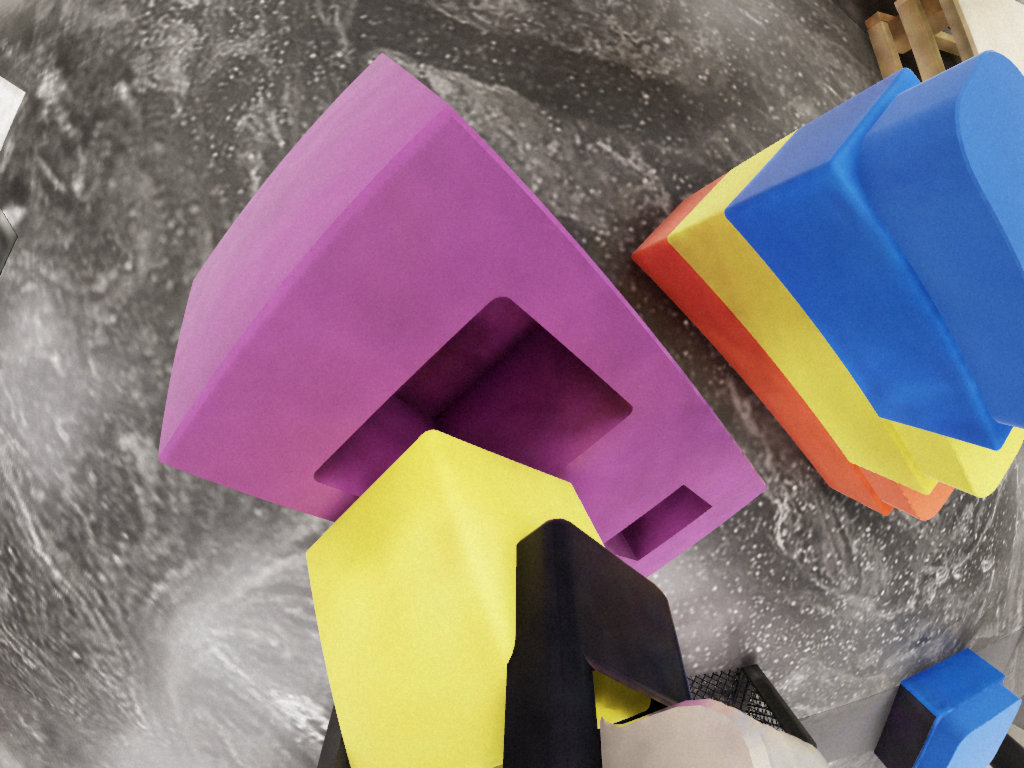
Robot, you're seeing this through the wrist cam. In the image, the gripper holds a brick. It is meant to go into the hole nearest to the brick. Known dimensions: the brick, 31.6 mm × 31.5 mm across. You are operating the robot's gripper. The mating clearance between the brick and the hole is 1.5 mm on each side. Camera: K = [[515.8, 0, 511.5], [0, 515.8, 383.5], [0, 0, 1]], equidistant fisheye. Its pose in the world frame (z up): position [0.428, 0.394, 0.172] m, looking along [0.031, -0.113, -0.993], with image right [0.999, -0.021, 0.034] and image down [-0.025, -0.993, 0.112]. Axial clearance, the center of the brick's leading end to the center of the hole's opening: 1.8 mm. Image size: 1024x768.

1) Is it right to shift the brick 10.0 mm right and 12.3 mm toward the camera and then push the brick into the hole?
No. Turn the brick 4° clockwise, as seen from its tail end. Then make that move, and slide it straight in.
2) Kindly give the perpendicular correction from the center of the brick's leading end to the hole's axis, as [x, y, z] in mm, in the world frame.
[7.9, 12.2, 6.3]
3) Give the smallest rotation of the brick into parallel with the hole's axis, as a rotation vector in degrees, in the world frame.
[0, 0, 0]
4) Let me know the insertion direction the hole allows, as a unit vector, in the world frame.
[-0.31, 0.59, -0.75]
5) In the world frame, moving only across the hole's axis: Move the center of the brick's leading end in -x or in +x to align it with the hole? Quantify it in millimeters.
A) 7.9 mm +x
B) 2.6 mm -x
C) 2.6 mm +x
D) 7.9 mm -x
A
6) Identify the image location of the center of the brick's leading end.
(441, 520)
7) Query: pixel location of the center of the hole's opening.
(486, 443)
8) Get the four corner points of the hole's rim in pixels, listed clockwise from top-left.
(308, 478), (501, 291), (636, 409), (477, 533)
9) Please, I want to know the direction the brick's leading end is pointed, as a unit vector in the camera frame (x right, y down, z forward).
[-0.35, -0.66, 0.66]
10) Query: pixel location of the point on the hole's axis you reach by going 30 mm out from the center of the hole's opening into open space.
(576, 643)
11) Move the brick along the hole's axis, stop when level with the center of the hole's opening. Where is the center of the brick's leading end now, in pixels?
(438, 511)
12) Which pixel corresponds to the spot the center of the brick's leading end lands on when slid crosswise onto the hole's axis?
(490, 452)
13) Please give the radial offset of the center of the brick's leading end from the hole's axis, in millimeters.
15.9 mm
